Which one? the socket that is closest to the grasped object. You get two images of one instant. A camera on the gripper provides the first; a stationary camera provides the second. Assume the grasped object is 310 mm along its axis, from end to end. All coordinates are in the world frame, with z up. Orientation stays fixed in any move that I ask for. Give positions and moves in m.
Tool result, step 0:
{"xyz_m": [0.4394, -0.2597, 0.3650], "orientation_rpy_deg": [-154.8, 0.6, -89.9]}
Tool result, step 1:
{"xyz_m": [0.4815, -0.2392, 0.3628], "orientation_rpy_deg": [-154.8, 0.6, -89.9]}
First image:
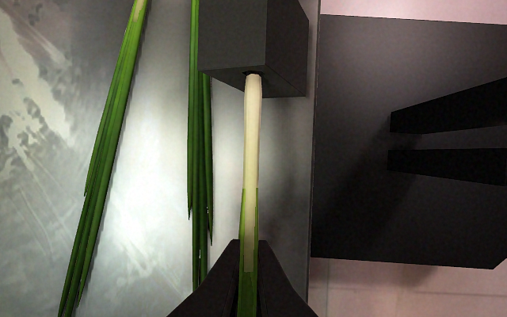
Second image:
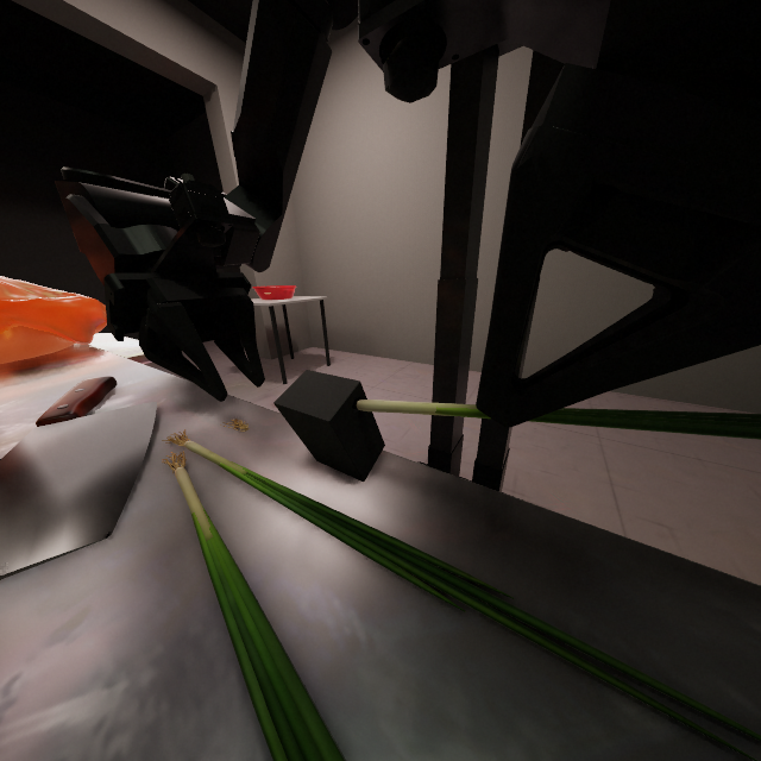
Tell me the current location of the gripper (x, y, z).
[0.4815, -0.2392, 0.3628]

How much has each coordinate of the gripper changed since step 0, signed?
[0.0421, 0.0205, -0.0022]
